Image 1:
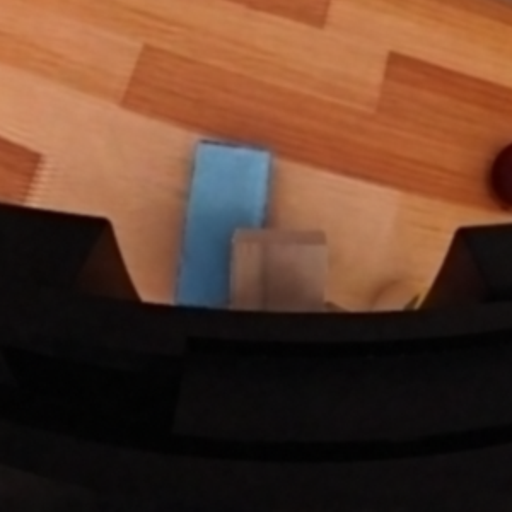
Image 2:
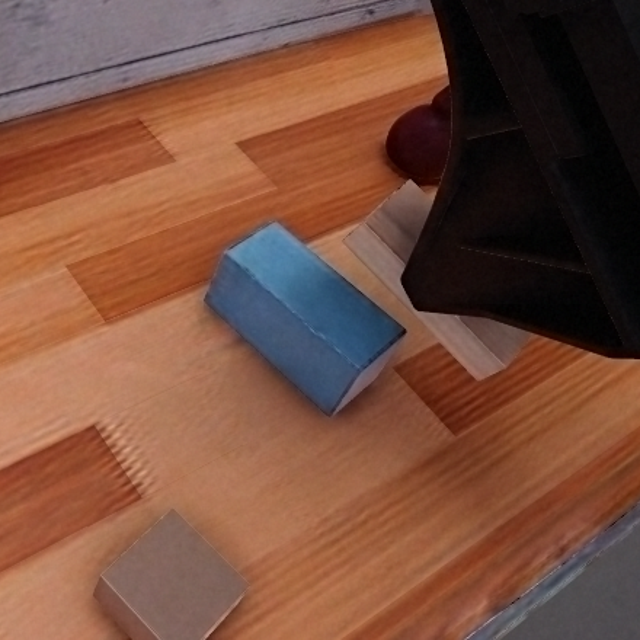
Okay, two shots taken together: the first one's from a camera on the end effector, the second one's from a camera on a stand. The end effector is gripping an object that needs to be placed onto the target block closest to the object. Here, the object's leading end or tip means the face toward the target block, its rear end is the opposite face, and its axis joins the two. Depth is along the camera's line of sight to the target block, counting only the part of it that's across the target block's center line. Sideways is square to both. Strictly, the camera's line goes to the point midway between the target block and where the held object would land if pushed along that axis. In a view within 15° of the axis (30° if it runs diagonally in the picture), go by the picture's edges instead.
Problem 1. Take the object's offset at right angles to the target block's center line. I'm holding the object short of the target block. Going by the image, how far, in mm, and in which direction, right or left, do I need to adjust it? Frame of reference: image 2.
31 mm, left

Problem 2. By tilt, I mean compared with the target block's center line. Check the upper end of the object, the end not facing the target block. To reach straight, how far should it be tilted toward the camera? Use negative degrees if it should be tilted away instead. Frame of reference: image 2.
-10°

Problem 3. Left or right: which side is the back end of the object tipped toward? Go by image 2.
Right

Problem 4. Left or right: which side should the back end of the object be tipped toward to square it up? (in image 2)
Left

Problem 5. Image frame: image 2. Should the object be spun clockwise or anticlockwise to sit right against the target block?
clockwise

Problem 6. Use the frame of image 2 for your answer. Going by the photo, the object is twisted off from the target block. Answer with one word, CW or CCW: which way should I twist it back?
CW
